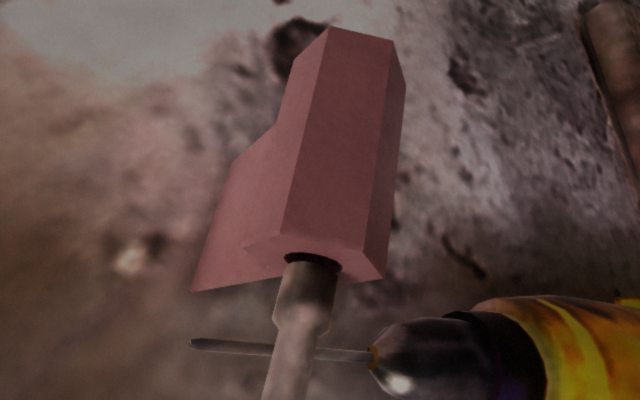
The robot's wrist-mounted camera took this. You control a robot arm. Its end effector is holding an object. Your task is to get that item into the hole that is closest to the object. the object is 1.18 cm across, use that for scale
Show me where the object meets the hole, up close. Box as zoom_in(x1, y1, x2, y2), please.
zoom_in(210, 210, 400, 400)
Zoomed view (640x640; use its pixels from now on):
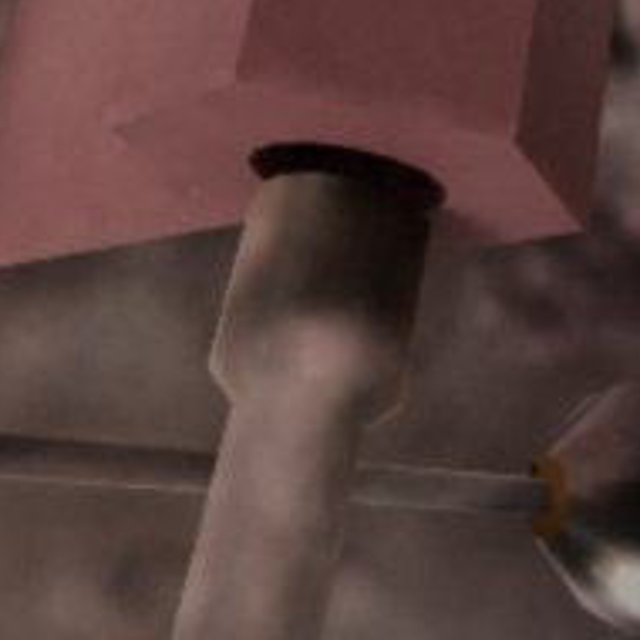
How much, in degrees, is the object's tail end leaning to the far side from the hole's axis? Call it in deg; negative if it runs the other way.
-9
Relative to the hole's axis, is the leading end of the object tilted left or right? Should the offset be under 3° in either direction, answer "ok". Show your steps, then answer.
Leading end at (342,217)
20 mm back along its center line: (270,536)
If it were straight, that would be at (278,545)
The difference has a component of 9.0 px left
At about 17.38 px/mm, that's 9.0 / 17.38 = 0.5 mm
Its tail end leans asin(0.5 / 20) = 1° that way, so its leading end points right
So: ok
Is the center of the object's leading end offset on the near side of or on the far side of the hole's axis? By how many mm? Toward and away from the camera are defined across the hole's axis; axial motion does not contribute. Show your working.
Leading end at (342,217), hole at (347,179)
Gap along the axis ≈ 1.1 mm
Pushed straight in, it lands at (345,201)
Its miss has a component of 21.1 px to the far side
Scale that way ≈ 4.57 px/mm
Offset = 21.1 / 4.57 = 4.6 mm
So: 4.6 mm to the far side
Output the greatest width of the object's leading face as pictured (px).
181
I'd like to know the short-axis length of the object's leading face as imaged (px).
76
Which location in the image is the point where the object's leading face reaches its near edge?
(350,177)
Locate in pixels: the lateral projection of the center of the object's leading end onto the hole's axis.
(344,196)
